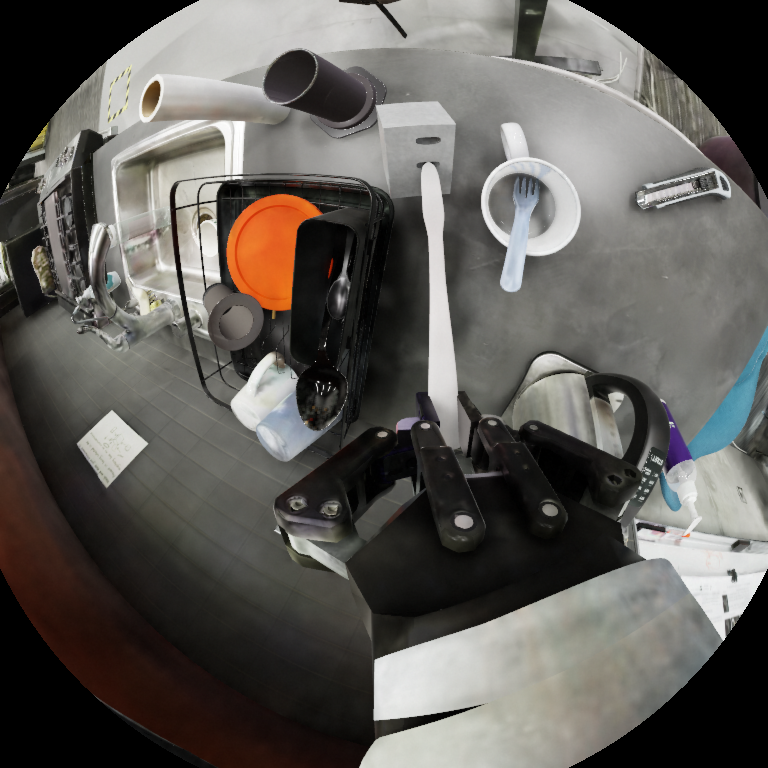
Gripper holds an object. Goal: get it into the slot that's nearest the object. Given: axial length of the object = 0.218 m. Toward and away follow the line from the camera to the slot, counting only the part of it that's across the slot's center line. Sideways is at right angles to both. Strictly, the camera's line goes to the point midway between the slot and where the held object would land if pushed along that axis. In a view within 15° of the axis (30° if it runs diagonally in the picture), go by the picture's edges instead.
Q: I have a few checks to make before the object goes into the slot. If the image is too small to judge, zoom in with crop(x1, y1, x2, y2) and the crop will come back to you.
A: crop(390, 120, 490, 220)
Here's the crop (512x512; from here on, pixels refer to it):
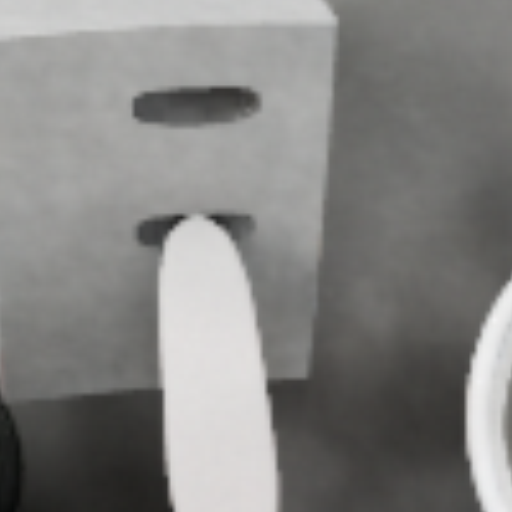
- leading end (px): (196, 220)
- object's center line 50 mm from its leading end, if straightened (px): (270, 394)
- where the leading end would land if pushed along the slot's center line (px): (193, 212)

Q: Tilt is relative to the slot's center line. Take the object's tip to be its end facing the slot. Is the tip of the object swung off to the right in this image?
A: Yes.

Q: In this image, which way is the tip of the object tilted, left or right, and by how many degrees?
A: Right, 9 degrees
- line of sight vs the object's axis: 37 degrees

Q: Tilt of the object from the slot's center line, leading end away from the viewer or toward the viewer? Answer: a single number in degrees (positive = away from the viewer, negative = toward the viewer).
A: -3
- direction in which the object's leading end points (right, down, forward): [0.02, -0.98, 0.17]
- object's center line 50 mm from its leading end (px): (220, 422)
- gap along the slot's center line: 3 mm

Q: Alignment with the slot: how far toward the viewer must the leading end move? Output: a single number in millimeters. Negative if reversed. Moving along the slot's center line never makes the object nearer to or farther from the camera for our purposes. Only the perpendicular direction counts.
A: -4

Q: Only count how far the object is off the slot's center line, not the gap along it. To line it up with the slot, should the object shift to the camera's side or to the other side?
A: the other side
